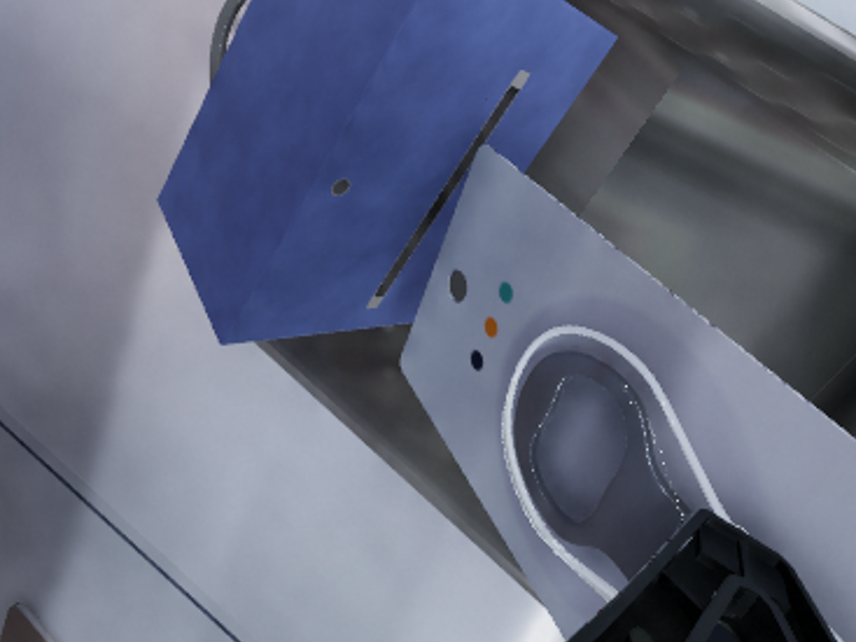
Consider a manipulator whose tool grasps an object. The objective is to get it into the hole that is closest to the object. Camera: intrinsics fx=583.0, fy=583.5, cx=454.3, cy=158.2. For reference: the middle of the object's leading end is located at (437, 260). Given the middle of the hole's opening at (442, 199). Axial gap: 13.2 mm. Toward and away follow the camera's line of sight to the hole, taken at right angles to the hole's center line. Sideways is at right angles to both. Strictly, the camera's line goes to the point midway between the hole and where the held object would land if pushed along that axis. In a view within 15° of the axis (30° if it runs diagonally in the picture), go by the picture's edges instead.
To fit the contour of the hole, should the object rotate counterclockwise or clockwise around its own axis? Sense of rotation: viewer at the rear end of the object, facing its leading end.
Clockwise

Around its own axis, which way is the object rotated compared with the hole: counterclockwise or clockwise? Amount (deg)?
Counterclockwise, 10 degrees

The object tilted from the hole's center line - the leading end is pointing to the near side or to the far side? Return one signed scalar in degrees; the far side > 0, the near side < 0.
13

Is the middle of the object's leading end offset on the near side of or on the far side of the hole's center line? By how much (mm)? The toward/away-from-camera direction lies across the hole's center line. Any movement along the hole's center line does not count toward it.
Far side, 1.4 mm
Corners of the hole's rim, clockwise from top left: (510, 85), (519, 89), (383, 296), (372, 297)
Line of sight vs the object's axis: 48 degrees
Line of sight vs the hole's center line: 57 degrees
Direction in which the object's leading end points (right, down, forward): [-0.50, -0.45, 0.74]
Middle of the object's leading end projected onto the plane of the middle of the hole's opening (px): (411, 228)
